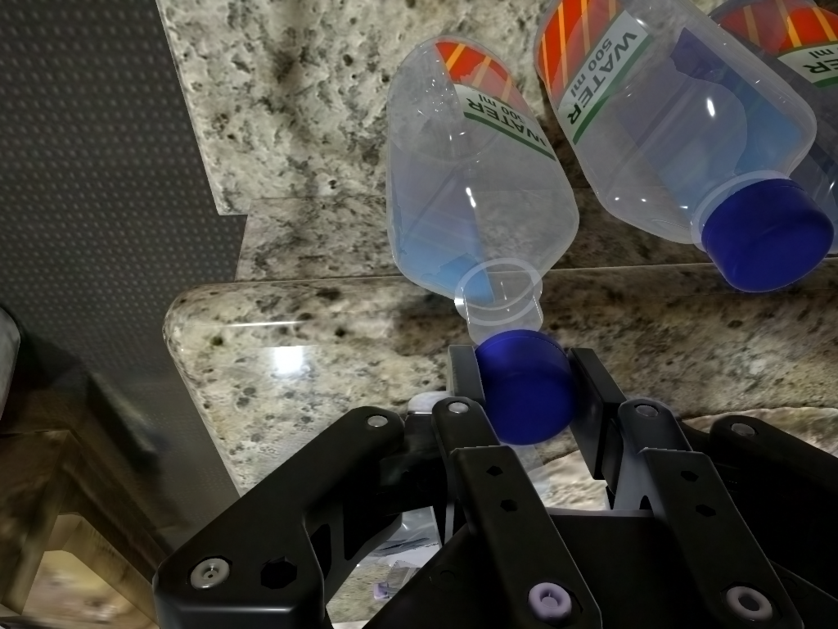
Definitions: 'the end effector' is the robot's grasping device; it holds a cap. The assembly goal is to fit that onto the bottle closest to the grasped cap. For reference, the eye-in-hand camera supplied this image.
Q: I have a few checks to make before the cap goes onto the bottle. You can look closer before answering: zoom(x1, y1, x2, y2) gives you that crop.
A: zoom(400, 300, 600, 500)
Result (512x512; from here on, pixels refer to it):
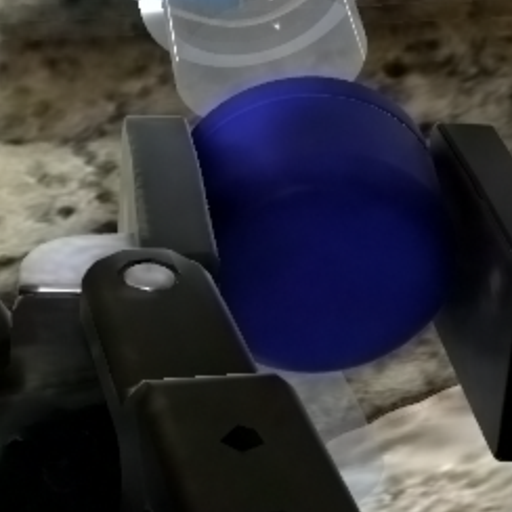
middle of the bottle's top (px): (270, 64)
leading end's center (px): (300, 183)
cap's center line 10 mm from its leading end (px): (311, 234)
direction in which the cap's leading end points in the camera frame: [0.02, -0.50, 0.86]
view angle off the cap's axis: 37°
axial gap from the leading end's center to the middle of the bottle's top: 19 mm
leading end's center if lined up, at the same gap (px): (301, 183)
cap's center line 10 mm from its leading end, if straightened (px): (317, 252)
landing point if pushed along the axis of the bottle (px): (269, 63)

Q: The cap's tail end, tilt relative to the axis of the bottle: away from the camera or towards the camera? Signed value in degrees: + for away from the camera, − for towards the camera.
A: -18

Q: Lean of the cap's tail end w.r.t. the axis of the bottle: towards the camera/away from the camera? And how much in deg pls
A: 18° towards

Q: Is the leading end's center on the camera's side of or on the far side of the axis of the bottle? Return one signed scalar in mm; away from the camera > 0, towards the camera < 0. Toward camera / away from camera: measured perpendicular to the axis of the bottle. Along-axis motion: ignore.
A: 0
